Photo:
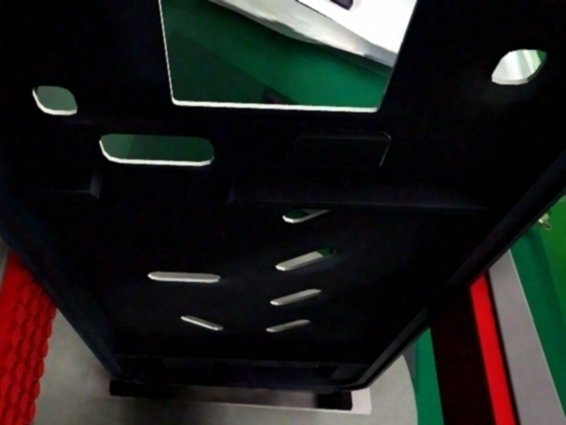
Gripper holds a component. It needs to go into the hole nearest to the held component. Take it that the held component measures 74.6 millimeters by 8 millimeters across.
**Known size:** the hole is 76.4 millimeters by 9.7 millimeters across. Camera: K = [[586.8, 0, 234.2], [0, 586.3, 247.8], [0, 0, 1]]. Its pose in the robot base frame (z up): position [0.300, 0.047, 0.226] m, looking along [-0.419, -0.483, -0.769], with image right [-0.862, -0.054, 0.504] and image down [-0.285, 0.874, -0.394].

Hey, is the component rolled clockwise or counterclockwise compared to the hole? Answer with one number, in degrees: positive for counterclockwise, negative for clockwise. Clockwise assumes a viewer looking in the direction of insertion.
-1.4
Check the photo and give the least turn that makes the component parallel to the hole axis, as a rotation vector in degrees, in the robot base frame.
[5, -11, -2]
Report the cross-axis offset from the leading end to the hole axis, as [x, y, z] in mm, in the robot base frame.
[-0.2, 1.8, 0.1]
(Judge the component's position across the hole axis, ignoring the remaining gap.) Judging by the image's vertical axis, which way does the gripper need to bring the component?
Down
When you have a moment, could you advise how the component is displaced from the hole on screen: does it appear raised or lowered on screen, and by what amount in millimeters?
Raised, 2 mm
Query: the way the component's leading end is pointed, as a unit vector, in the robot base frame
[-0.49, -0.06, -0.87]
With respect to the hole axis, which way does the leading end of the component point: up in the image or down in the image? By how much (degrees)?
4.8° up
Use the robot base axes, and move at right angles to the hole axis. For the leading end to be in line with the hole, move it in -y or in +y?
+y
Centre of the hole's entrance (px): [235, 387]
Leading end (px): [240, 374]
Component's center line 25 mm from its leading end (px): [241, 352]
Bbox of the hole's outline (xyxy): [108, 363, 353, 410]
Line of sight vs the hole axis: 20.6°
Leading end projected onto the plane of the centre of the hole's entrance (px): [234, 382]
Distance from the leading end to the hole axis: 2 mm
